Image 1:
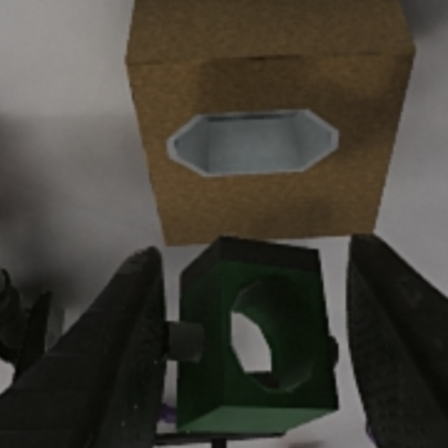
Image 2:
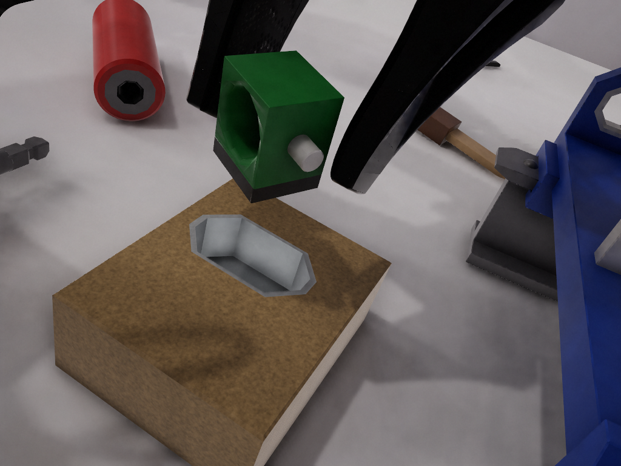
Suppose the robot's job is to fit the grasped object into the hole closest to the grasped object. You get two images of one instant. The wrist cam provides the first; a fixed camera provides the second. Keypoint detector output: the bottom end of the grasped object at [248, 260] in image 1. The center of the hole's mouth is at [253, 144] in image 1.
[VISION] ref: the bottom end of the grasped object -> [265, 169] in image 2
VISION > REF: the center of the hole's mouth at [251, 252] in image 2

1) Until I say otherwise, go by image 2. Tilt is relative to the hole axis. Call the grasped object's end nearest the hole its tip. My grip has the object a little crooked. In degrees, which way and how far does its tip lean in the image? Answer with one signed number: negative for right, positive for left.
-2°

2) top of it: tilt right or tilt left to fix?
right

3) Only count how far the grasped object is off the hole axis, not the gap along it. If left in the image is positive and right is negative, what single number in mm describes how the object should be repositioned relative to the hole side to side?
-2.2 mm

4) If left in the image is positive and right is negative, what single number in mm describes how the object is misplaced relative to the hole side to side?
+2.2 mm

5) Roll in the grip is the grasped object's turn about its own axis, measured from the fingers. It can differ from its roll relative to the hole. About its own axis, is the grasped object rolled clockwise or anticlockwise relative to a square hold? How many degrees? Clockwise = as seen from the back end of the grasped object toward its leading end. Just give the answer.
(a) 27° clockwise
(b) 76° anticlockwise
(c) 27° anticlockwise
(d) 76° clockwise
a

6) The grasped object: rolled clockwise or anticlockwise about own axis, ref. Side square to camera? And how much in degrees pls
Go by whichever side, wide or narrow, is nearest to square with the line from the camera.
36° anticlockwise

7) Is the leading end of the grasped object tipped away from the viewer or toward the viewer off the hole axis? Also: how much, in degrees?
5° away

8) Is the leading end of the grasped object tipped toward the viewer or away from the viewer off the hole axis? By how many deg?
5° away

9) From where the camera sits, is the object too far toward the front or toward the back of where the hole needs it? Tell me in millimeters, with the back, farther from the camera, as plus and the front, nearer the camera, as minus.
+0.8 mm

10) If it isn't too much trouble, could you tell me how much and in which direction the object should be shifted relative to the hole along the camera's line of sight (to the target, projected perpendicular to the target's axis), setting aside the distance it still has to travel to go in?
0.8 mm toward the camera
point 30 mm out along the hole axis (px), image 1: [260, 267]
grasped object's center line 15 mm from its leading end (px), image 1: [252, 341]
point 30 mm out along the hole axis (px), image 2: [274, 168]
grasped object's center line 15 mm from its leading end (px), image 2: [274, 121]
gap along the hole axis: 28.3 mm
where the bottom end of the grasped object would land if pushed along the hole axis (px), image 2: [245, 248]
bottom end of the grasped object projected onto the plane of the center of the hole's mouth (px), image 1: [243, 145]

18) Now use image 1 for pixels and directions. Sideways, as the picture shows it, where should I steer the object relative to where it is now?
Further right

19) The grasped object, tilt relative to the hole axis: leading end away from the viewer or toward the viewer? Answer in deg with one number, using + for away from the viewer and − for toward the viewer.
-5

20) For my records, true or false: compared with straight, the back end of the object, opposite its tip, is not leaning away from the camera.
False
